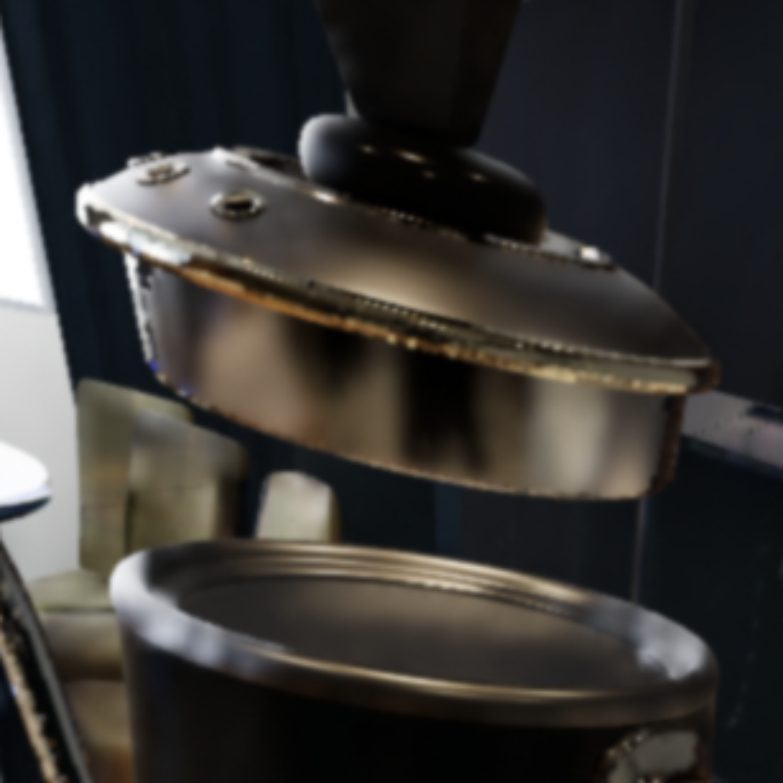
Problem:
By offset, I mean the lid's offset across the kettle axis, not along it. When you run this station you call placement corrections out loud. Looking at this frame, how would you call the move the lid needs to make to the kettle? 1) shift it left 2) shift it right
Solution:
2
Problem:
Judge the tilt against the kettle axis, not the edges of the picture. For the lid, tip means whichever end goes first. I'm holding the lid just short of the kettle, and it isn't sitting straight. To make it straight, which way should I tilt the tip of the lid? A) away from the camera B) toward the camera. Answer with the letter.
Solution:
B
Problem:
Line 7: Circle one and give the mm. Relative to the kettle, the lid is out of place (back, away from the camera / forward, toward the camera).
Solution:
Forward, toward the camera, 4.8 mm
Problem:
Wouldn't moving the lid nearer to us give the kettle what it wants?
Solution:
No
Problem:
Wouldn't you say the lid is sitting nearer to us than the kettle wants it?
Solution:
Yes
